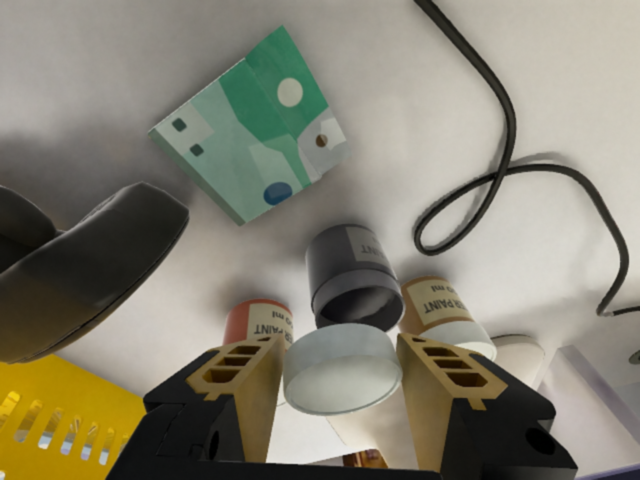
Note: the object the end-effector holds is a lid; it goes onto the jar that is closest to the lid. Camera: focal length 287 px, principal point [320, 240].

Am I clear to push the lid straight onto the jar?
No. Shift the lid 15.6 mm to the right and 3.7 mm toward the viewer. Then push it straight on.
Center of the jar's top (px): [360, 316]
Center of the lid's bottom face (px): [338, 357]
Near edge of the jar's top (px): [355, 286]
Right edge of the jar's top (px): [405, 307]
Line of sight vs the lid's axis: 59°
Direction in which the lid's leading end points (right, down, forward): [-0.12, -0.59, 0.80]
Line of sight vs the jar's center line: 55°
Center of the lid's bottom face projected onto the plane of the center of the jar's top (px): [332, 327]
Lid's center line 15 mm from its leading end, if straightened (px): [344, 388]
